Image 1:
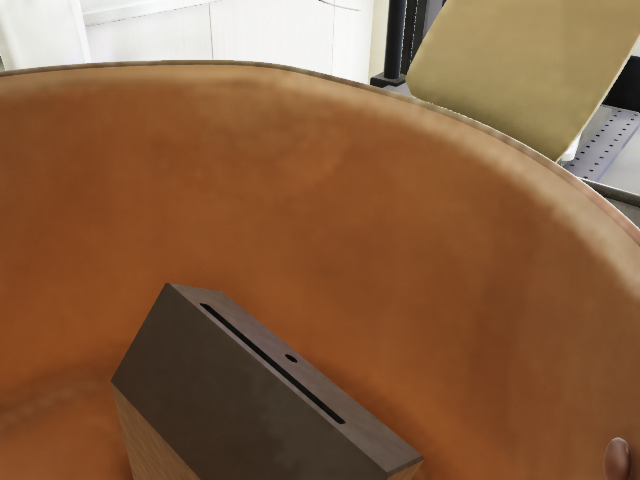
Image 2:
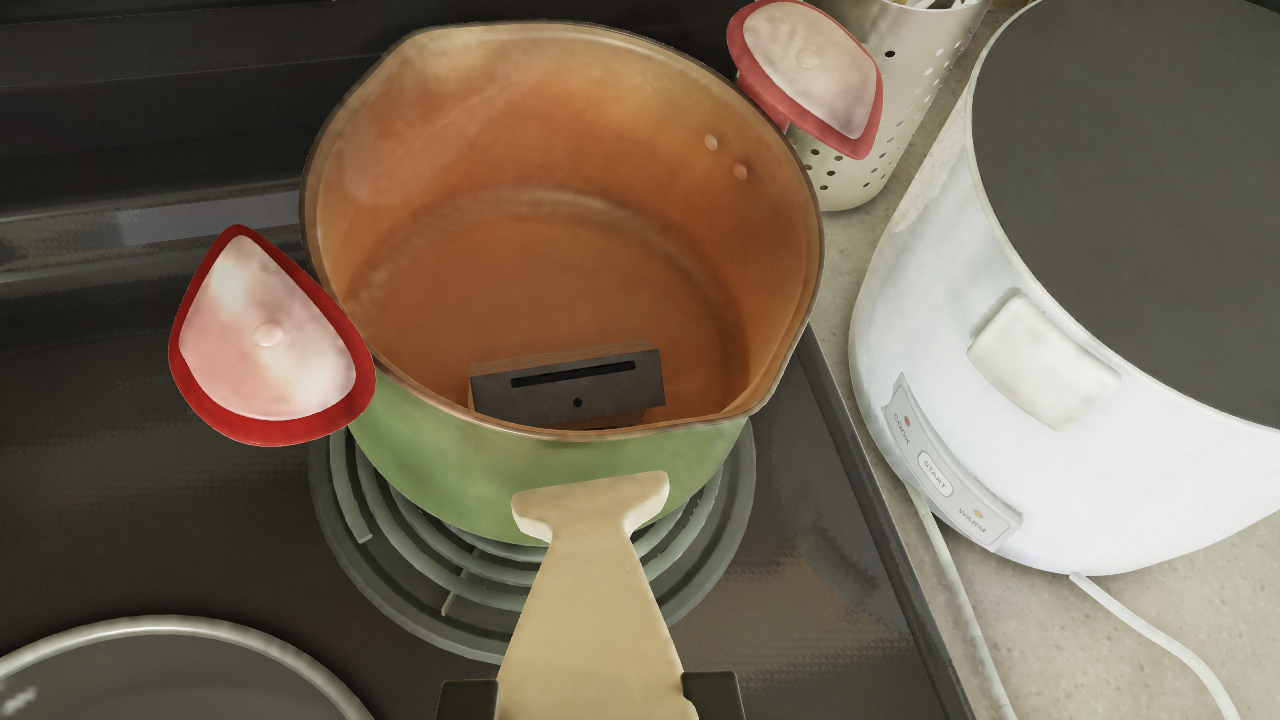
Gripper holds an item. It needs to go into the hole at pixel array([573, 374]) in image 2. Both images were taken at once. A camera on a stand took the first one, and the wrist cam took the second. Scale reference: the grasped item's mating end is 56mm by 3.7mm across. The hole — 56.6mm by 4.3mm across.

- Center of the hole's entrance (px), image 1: (267, 358)
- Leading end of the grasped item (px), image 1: (468, 128)
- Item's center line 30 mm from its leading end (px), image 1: (527, 34)
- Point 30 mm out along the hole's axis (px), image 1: (321, 266)
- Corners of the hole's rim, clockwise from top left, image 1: (198, 302), (207, 304), (347, 422), (339, 424)
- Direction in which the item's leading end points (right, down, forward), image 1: [-0.48, 0.83, 0.29]
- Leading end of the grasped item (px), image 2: (591, 482)
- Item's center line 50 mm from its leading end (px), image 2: (590, 501)
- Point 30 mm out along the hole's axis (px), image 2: (580, 386)
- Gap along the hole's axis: 85.2 mm
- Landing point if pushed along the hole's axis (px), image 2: (571, 431)
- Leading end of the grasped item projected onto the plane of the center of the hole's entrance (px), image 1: (323, 367)

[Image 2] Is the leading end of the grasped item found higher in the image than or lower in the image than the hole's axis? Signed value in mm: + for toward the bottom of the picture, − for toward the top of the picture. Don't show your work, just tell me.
26.5

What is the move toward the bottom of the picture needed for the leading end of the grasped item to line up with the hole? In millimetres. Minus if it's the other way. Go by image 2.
-26.5

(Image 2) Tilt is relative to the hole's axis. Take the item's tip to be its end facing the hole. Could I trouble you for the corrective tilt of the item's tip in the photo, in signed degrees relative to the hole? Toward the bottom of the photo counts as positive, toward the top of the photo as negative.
-9°

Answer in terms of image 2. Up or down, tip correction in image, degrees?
Up 9°

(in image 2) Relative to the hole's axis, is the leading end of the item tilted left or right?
Right

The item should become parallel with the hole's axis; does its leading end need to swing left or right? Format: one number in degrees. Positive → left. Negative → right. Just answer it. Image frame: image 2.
6

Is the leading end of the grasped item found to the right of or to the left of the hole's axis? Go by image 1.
Right

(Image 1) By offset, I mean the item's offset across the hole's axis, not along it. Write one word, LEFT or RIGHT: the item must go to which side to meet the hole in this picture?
LEFT
